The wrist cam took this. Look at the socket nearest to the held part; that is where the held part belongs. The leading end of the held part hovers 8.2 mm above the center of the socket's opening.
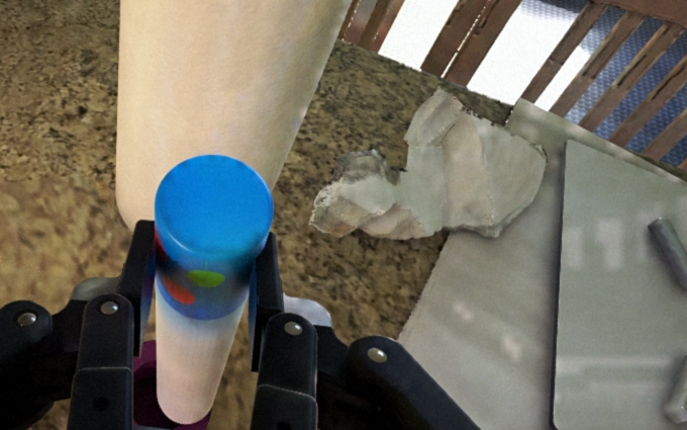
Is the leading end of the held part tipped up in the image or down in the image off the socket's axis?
up
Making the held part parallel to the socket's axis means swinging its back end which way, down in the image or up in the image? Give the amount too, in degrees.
up, 2°
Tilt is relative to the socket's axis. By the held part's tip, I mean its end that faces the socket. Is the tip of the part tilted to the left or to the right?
The tip is tilted to the right.
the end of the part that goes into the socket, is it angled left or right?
right
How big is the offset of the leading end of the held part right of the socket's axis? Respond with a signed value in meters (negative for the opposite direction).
+0.0148
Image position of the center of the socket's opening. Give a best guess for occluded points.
x=159, y=394
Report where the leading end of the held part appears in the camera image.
x=185, y=391
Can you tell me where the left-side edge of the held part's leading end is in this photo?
x=156, y=391
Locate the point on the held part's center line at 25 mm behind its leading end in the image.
x=186, y=380
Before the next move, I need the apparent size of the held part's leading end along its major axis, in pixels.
64 px
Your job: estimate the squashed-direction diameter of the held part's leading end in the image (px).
57 px
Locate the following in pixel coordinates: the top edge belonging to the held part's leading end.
x=185, y=360
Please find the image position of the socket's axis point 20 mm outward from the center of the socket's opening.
x=162, y=385
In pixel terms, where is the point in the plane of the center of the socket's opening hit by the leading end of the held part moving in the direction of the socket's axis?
x=184, y=395
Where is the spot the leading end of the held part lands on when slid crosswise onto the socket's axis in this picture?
x=160, y=391
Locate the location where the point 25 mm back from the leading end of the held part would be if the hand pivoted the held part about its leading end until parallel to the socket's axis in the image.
x=190, y=379
